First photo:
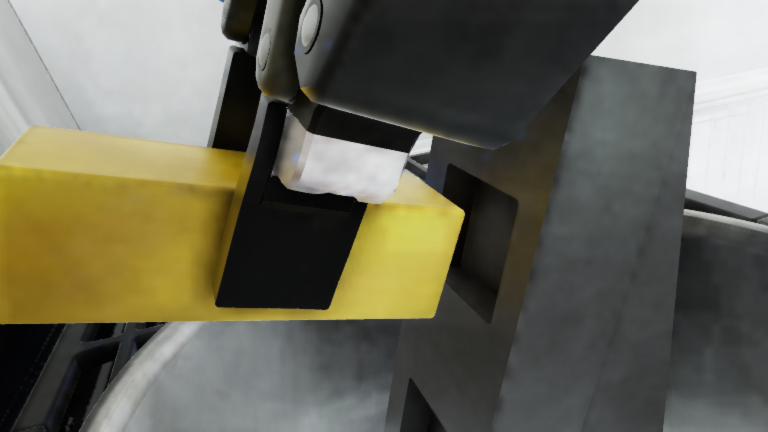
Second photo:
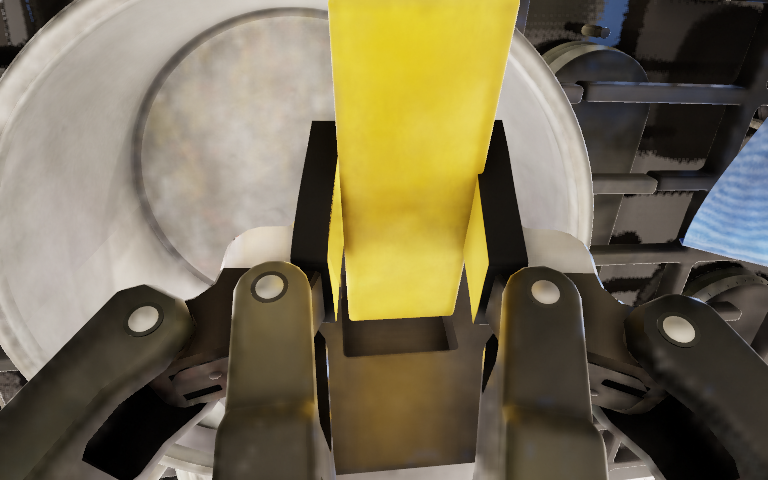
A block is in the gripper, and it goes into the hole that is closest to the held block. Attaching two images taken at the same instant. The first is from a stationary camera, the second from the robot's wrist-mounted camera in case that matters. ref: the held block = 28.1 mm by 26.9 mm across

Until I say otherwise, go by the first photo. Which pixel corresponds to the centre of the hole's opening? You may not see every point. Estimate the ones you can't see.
(467, 238)

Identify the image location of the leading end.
(423, 241)

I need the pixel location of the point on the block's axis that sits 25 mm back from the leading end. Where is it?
(326, 235)

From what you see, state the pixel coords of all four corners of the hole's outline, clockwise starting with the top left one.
(447, 161), (519, 200), (490, 326), (429, 266)

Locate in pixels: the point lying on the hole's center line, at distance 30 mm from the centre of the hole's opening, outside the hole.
(356, 241)

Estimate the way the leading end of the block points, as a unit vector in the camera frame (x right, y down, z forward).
[0.90, 0.08, 0.44]

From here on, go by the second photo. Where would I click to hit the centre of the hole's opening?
(395, 309)

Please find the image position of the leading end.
(397, 279)

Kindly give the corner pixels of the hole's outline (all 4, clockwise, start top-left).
(339, 274), (439, 269), (459, 349), (343, 357)

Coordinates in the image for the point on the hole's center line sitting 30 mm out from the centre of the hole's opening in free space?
(401, 235)

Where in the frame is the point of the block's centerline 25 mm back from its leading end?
(401, 218)

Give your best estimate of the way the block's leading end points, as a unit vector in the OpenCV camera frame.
[-0.02, 0.67, 0.74]

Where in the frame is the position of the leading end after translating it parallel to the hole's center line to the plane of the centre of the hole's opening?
(395, 308)

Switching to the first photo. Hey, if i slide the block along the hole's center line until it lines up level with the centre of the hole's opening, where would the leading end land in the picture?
(467, 240)

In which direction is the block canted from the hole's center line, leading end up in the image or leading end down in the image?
down

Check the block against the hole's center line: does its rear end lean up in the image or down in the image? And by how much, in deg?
4 degrees up

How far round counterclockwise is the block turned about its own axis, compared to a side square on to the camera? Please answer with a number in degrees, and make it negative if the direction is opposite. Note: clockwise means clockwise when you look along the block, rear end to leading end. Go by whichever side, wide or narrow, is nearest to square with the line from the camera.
-23

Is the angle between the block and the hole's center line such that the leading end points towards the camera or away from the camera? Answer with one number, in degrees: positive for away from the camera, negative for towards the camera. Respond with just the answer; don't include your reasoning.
3

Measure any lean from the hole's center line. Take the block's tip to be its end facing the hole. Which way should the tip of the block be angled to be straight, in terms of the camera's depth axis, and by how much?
Toward the camera, 3°

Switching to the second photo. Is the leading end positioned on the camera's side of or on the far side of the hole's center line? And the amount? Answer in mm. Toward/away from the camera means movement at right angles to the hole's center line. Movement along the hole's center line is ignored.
0.5 mm to the far side

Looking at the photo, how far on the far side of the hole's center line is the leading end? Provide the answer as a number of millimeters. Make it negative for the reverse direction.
0.5

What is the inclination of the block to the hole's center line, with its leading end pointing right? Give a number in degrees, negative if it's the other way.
0
